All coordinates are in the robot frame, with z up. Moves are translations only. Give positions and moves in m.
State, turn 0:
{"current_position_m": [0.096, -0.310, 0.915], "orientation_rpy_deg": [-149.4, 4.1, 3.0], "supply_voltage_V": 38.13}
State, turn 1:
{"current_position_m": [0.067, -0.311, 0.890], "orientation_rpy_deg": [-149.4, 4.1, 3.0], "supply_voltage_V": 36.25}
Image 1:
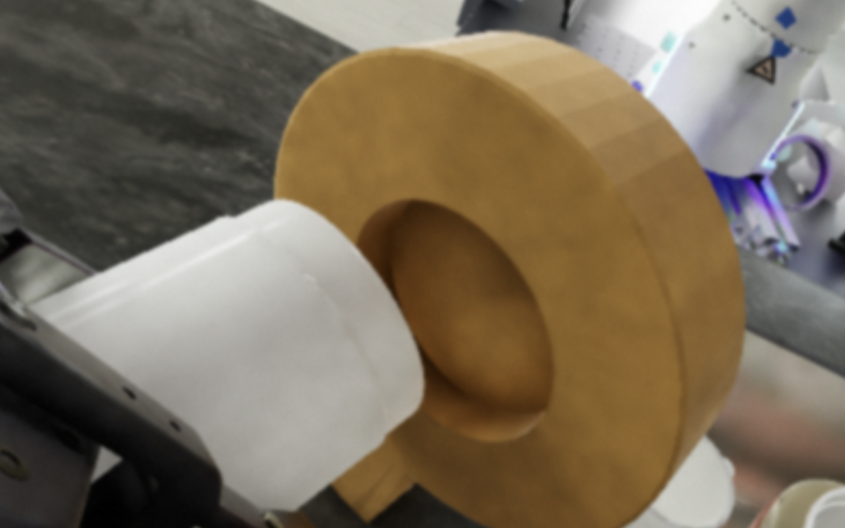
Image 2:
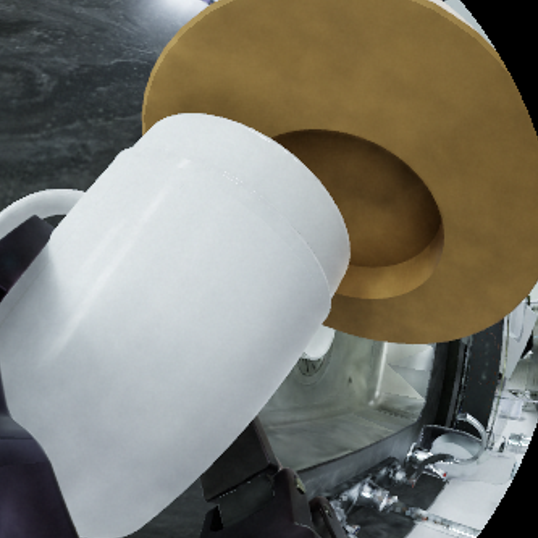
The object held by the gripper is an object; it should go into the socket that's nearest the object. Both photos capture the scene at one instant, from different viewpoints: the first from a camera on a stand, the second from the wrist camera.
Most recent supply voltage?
36.25 V
